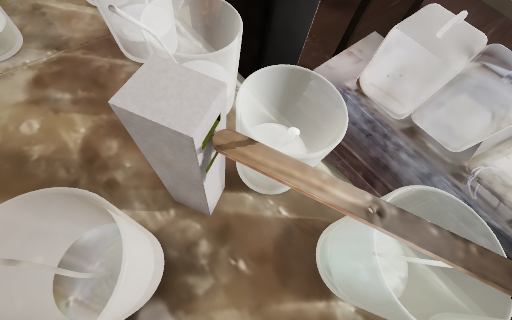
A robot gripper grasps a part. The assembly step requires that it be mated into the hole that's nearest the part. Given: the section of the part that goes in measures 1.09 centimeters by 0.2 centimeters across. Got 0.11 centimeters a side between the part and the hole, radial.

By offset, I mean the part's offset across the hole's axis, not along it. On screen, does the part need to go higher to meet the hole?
Yes

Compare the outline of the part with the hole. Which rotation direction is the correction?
Counterclockwise

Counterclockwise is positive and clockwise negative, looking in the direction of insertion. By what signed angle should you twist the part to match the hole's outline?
+8°

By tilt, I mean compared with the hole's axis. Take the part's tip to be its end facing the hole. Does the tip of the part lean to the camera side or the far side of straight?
It leans to the far side, by 5°.

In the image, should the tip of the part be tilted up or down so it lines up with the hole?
down

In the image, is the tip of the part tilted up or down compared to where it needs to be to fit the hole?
up

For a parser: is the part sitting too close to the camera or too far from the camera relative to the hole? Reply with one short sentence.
It is too far from the camera.

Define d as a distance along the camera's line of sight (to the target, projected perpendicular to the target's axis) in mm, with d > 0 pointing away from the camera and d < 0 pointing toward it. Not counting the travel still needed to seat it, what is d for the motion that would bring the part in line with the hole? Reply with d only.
-2.3

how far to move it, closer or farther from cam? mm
closer, 2.3 mm
